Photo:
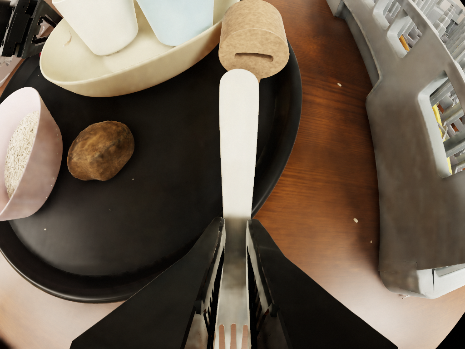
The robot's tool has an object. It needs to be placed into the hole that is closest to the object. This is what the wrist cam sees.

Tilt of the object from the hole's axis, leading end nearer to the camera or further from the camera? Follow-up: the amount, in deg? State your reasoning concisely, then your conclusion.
If it were straight, the object would be seen about 45° from end-on
It's seen about 51° from end-on
Its rear end leans 51 - 45 = 6° further from the camera, so its leading end points nearer to the camera
Answer: 6° nearer
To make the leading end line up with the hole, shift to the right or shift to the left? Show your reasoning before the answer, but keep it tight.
Leading end at [239, 69], hole at [254, 56]
Gap along the axis ≈ 6.5 mm
Pushed straight in, it lands at [239, 62]
Its miss has a component of 14.4 px to the left
Scale that way ≈ 1.67 px/mm
Offset = 14.4 / 1.67 = 8.6 mm
Answer: Right
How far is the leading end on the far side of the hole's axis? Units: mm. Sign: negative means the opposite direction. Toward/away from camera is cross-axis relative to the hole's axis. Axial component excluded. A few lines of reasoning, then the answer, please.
Leading end at [239, 69], hole at [254, 56]
Gap along the axis ≈ 6.5 mm
Pushed straight in, it lands at [239, 62]
Its miss has a component of 5.8 px further from the camera
Scale that way ≈ 1.18 px/mm
Offset = 5.8 / 1.18 = 4.9 mm
Answer: 4.9
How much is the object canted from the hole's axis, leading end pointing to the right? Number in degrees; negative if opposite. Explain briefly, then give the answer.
Leading end at [239, 69]
50 mm back along its center line: [238, 148]
If it were straight, that would be at [237, 144]
The difference has a component of 0.3 px to the right
At about 2.04 px/mm, that's 0.3 / 2.04 = 0.1 mm
Its rear end leans asin(0.1 / 50) = 0° that way
Answer: 0
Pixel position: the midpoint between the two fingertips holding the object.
[235, 229]
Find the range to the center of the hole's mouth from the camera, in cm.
13.4 cm
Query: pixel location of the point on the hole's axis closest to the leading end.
[254, 63]
